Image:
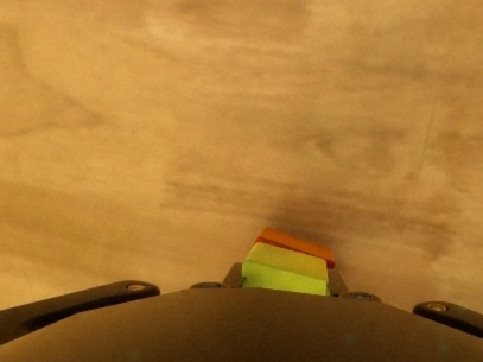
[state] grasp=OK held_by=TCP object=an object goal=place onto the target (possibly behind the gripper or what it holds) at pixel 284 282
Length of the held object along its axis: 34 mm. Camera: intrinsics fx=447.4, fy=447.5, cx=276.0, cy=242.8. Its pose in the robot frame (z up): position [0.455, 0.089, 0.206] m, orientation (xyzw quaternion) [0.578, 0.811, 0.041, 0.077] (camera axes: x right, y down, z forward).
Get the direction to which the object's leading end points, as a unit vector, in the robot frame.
[-0.01, -0.02, -1.00]

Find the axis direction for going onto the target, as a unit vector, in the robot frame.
[0.00, 0.00, -1.00]

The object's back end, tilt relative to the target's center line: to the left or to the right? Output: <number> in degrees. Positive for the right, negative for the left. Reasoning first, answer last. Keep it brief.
Leading end at [288, 285]
10 mm back along its center line: [287, 292]
If it were straight, that would be at [287, 292]
The difference has a component of 0.3 px to the right
At about 2.7 px/mm, that's 0.3 / 2.7 = 0.1 mm
Its back end leans asin(0.1 / 10) = 1° that way, so its leading end points to the left
Answer: 1

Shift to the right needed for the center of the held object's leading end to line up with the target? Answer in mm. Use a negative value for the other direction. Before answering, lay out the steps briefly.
Leading end at [288, 285], target at [284, 282]
Gap along the axis ≈ 1.4 mm
Pushed straight on, it lands at [288, 284]
Its miss has a component of 3.8 px to the right
Scale that way ≈ 2.52 px/mm
Offset = 3.8 / 2.52 = 1.5 mm
Answer: -1.5

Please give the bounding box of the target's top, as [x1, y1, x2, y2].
[234, 235, 336, 328]

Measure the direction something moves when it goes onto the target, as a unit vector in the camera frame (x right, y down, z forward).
[0.08, -0.16, 0.98]
